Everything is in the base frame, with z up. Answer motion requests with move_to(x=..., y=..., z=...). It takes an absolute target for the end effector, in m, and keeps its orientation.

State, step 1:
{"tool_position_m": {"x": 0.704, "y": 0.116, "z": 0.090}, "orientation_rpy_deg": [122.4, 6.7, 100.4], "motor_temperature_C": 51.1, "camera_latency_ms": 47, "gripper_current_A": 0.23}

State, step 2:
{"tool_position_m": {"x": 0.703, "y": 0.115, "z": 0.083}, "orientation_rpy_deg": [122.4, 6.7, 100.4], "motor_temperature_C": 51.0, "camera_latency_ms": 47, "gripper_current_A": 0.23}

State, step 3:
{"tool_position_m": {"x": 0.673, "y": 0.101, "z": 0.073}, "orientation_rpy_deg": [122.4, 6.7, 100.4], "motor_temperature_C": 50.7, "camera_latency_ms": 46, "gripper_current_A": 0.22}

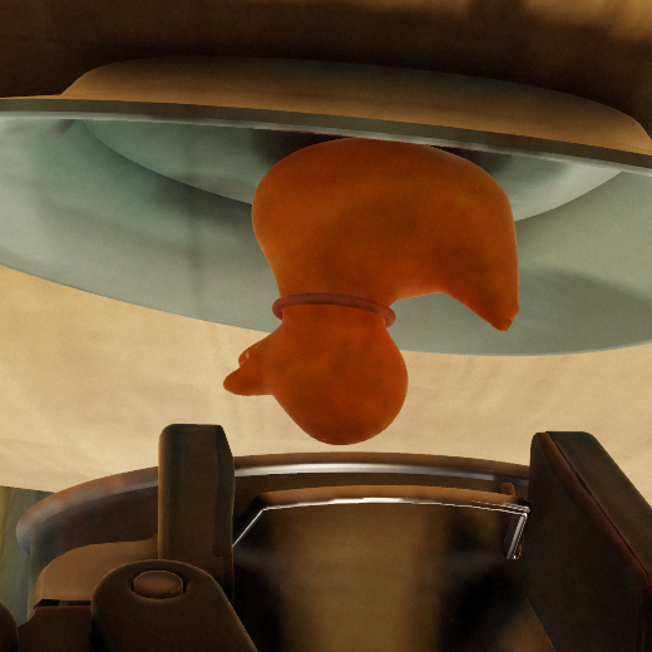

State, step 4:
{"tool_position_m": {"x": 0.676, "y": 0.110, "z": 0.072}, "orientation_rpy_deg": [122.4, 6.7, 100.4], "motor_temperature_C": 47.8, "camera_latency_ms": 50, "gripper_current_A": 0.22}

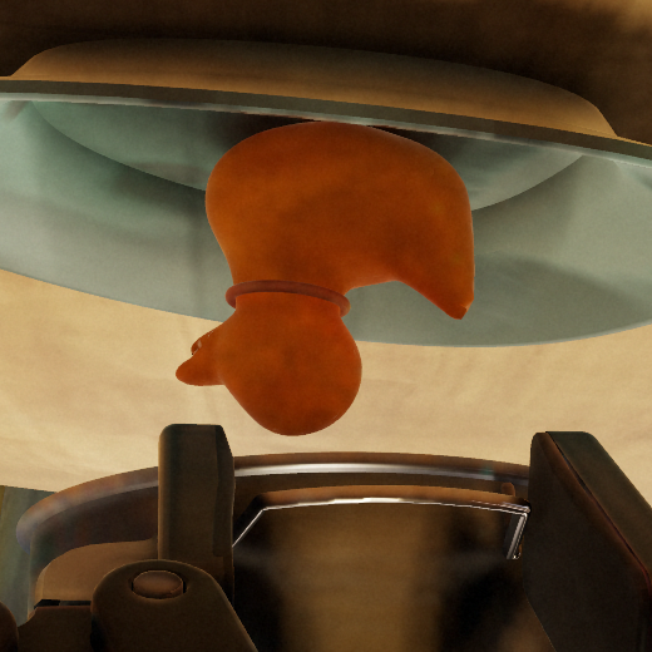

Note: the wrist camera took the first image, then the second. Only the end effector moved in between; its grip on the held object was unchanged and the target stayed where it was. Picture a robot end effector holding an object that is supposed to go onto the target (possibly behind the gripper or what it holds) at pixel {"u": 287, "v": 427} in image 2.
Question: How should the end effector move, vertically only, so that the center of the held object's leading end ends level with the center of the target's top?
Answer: move_to(x=0.676, y=0.110, z=0.054)

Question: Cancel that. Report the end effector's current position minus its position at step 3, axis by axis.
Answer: {"x": 0.003, "y": 0.009, "z": -0.001}
